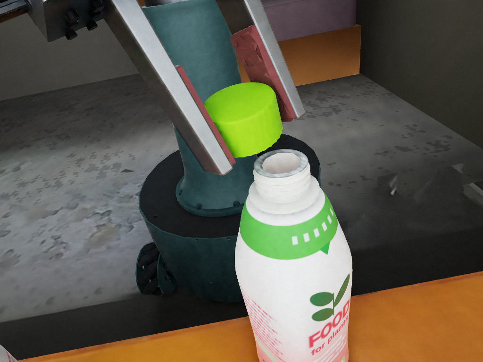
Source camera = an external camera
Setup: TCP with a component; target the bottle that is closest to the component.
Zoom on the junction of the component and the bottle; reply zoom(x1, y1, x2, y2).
zoom(170, 60, 360, 250)
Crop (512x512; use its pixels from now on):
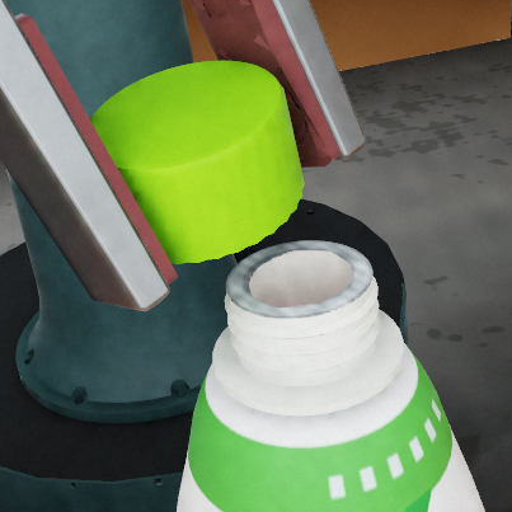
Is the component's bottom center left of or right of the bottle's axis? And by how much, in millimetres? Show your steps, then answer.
Bottom at x=205, y=199, bottle at x=298, y=276
Gap along the axis ≈ 18.0 mm
Pushed straight on, it lands at x=222, y=294
Its miss has a component of 77.8 px left
Scale that way ≈ 5.86 px/mm
Offset = 77.8 / 5.86 = 13.3 mm
Answer: 13.3 mm left
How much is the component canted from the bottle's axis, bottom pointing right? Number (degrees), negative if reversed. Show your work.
Bottom at x=205, y=199
10 mm back along its center line: x=190, y=146
If it were straight, that would be at x=195, y=140
The difference has a component of 5.3 px left
At about 6.57 px/mm, that's 5.3 / 6.57 = 0.8 mm
Its back end leans asin(0.8 / 10) = 5° that way, so its bottom points right
Answer: +5
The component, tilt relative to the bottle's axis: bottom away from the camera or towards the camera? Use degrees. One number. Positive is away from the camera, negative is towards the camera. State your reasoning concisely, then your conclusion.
Bottom at x=205, y=199
10 mm back along its center line: x=190, y=146
If it were straight, that would be at x=195, y=140
The difference has a component of 3.7 px towards the camera
At about 2.49 px/mm, that's 3.7 / 2.49 = 1.5 mm
Its back end leans asin(1.5 / 10) = 9° that way, so its bottom points away from the camera
Answer: +9
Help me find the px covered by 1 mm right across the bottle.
5.9
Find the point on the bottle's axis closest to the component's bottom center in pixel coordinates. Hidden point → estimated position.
x=287, y=180
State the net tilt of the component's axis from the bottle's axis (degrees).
10
